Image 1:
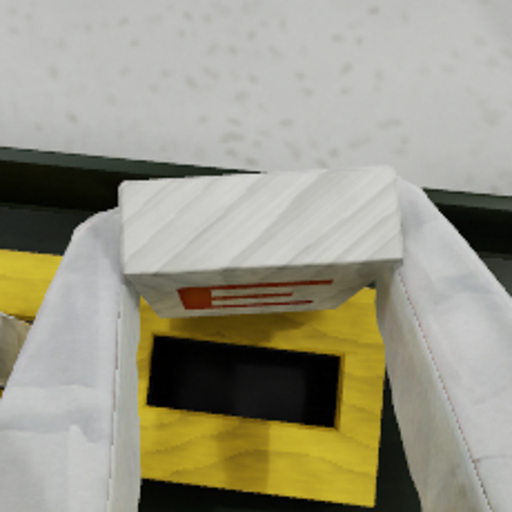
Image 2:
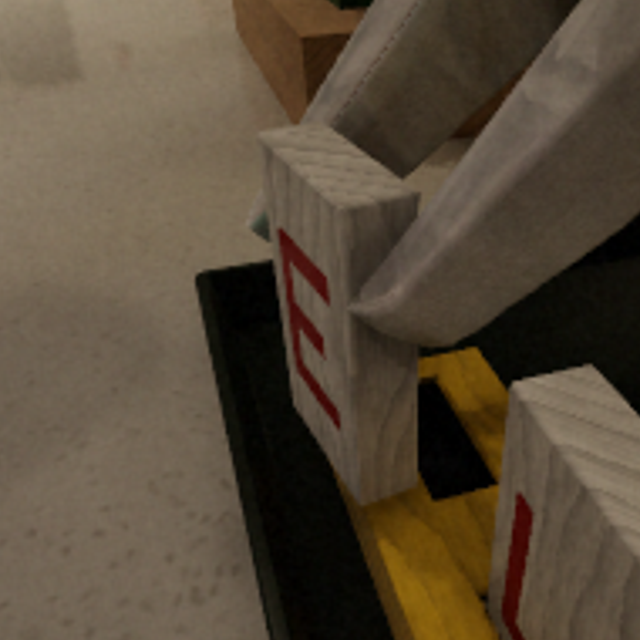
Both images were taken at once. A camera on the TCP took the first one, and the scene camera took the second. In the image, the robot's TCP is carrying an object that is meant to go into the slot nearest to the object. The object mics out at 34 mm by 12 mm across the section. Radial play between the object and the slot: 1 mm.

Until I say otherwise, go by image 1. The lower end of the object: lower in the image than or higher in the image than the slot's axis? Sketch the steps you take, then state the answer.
Bottom at (245, 282), slot at (242, 380)
Gap along the axis ≈ 3.1 mm
Pushed straight in, it lands at (245, 284)
Its miss has a component of 95.9 px up in the image
Scale that way ≈ 5.27 px/mm
Offset = 95.9 / 5.27 = 18.2 mm
Answer: higher
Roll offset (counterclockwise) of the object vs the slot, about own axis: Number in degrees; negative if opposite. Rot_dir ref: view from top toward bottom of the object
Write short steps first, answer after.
Across its bottom, its midline runs from (155, 287) to (336, 277)
Matched to the slot, that would run from (156, 272) to (336, 292)
So it's rolled about 9° counterclockwise
Answer: 9
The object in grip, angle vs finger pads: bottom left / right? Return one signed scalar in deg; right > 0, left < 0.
0
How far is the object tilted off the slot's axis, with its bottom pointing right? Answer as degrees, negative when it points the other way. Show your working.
Bottom at (245, 282)
50 mm back along its center line: (257, 229)
If it were straight, that would be at (253, 225)
The difference has a component of 3.7 px right
At about 7.84 px/mm, that's 3.7 / 7.84 = 0.5 mm
Its top leans asin(0.5 / 50) = 1° that way, so its bottom points left
Answer: -1
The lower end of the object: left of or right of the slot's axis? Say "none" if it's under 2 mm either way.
none
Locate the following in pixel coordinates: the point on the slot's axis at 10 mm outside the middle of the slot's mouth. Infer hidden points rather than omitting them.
(243, 378)
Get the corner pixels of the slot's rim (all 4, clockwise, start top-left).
(152, 331), (343, 353), (336, 430), (142, 407)
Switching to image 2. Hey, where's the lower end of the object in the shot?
(351, 444)
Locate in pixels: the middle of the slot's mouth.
(435, 431)
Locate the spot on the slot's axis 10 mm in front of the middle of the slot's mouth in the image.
(436, 394)
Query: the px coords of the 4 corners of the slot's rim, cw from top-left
(377, 388), (437, 375), (502, 482), (432, 500)
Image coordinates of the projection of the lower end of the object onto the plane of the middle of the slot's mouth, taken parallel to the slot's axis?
(352, 455)
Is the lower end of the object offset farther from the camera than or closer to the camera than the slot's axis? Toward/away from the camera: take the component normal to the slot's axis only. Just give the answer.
closer
